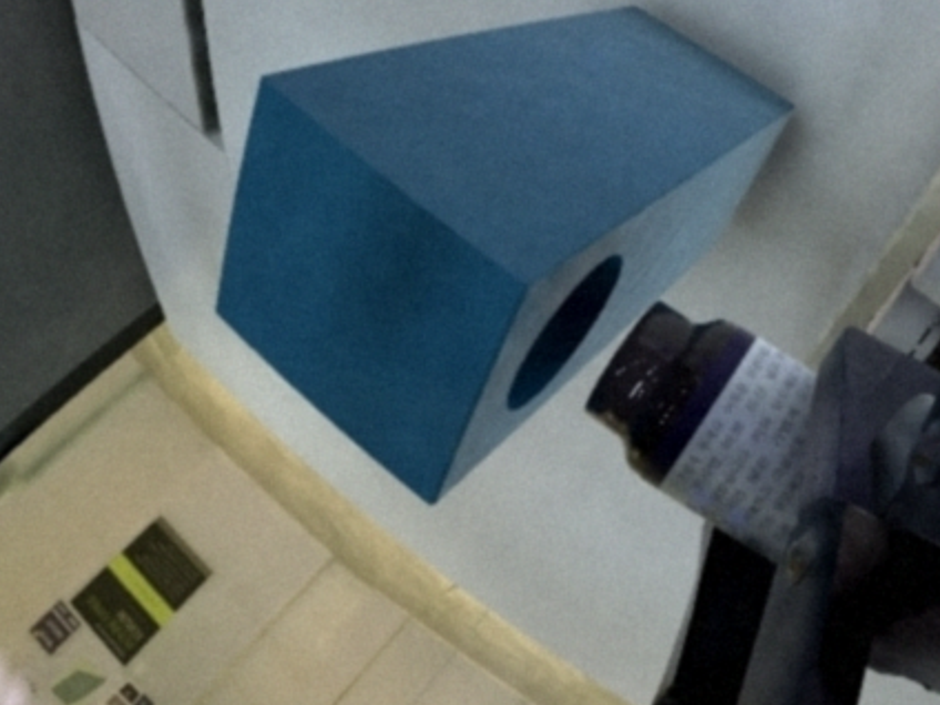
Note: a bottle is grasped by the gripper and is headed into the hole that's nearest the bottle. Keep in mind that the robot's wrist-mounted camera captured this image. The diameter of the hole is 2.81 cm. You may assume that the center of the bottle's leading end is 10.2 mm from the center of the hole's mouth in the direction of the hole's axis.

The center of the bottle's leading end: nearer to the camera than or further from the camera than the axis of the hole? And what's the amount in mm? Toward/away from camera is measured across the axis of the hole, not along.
10 mm nearer
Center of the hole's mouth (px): [566, 333]
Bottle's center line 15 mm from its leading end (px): [717, 419]
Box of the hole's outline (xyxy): [506, 254, 622, 410]
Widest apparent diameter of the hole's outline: 191 px
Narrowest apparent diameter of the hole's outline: 39 px
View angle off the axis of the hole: 78 degrees
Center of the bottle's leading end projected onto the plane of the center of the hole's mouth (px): [562, 313]
